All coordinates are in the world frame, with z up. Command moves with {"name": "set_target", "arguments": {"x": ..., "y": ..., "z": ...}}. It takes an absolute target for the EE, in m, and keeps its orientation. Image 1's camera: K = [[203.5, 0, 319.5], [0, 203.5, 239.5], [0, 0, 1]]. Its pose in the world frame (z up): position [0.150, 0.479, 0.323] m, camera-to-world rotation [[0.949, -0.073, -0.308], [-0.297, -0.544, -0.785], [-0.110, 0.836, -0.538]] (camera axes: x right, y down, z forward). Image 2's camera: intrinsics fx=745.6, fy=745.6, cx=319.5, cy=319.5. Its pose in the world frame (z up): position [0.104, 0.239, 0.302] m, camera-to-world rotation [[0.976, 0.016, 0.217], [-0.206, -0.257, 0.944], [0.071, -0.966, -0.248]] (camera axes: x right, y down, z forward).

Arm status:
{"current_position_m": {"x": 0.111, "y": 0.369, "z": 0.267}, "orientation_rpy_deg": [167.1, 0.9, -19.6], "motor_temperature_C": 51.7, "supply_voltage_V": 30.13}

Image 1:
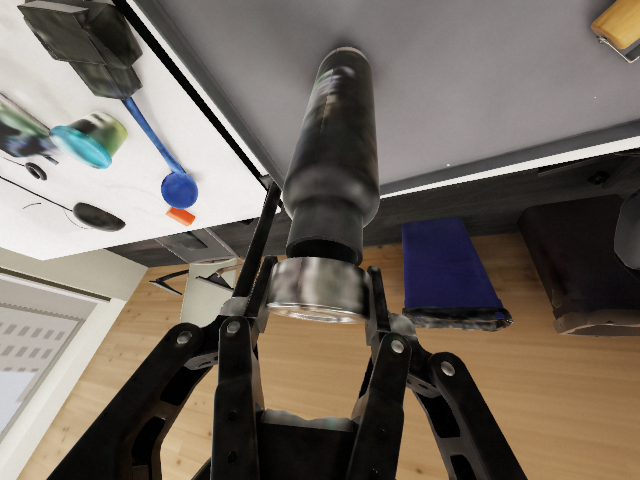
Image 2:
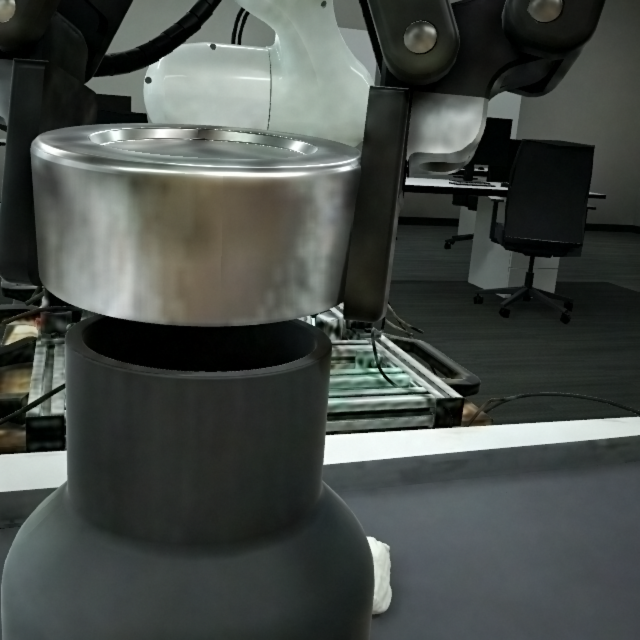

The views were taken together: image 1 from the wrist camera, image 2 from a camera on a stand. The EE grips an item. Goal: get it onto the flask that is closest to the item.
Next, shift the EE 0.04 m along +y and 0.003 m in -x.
{"name": "set_target", "arguments": {"x": 0.108, "y": 0.409, "z": 0.267}}
